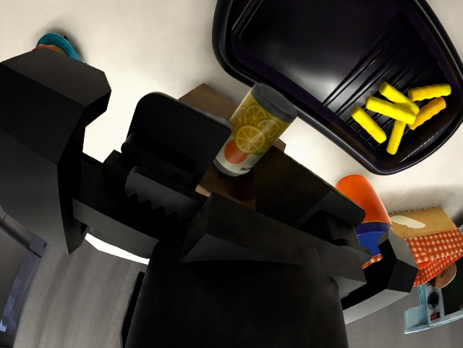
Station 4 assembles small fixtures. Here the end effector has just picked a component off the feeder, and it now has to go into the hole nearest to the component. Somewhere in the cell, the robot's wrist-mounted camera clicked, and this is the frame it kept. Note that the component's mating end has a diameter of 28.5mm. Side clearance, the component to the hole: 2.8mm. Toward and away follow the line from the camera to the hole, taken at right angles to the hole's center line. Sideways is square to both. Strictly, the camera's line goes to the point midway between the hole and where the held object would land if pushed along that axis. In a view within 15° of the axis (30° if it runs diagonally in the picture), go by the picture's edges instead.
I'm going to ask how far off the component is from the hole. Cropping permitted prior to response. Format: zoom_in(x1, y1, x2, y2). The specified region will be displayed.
zoom_in(170, 110, 330, 270)
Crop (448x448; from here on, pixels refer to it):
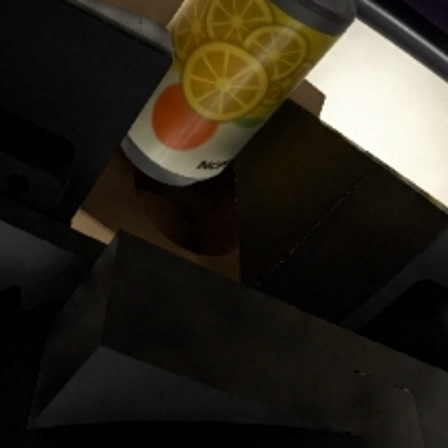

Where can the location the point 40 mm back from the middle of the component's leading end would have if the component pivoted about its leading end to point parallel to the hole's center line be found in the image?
(261, 26)

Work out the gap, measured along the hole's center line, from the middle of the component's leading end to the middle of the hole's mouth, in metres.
0.0072 m

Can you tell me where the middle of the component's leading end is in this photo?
(161, 145)

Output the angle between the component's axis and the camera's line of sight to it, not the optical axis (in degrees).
53 degrees

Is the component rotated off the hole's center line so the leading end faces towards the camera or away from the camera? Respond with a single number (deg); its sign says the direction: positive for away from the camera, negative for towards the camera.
-5

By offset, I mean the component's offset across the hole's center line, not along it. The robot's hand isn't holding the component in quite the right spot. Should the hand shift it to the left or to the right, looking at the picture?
It should shift it to the right.

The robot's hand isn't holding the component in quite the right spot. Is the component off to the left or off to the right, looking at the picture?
It's off to the left.

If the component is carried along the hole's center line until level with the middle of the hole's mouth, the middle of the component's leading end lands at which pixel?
(147, 162)

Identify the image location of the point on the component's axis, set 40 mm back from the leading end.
(262, 17)

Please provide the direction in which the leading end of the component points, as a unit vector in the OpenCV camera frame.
[-0.50, 0.59, 0.63]

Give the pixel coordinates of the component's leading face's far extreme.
(183, 124)

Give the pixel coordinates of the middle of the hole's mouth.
(196, 193)

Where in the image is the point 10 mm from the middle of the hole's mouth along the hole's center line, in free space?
(218, 171)
